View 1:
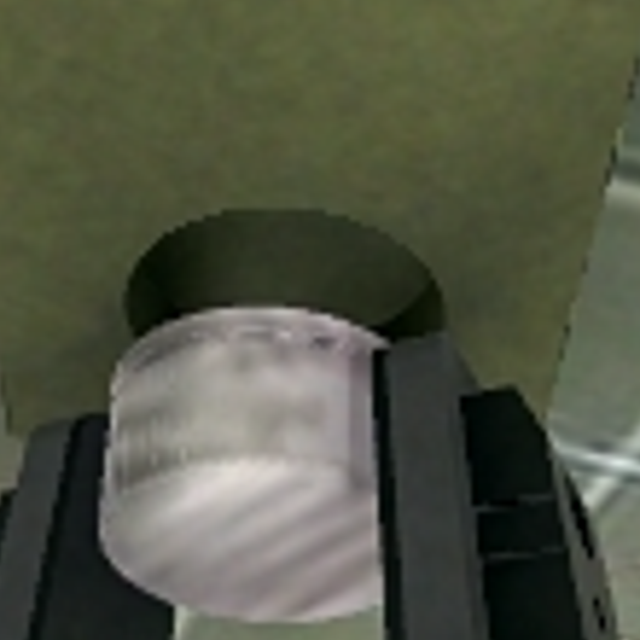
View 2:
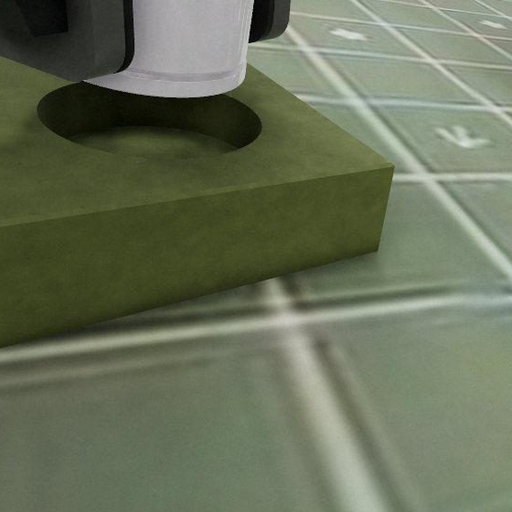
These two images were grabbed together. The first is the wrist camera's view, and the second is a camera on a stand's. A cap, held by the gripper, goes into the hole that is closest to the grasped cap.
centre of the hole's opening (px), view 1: x=282, y=317
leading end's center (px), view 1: x=264, y=395
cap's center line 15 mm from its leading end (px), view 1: x=264, y=543
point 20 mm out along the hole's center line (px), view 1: x=278, y=491
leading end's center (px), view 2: x=145, y=57
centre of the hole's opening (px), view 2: x=156, y=114
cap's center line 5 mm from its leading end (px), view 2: x=146, y=26
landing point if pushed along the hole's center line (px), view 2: x=146, y=114
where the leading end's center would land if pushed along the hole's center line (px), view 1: x=267, y=315
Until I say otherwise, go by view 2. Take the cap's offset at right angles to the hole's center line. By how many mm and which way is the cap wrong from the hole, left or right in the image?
1.6 mm left
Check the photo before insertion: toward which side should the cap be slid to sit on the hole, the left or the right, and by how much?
The right, 1.6 mm
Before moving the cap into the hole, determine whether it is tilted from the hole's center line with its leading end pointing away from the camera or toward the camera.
away
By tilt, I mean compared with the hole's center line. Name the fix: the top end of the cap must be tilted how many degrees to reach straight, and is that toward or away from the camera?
2.2 degrees away from the camera
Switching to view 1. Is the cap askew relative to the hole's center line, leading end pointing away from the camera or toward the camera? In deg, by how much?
toward, 3.2°
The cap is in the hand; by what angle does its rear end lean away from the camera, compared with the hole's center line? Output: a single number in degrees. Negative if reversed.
3.2
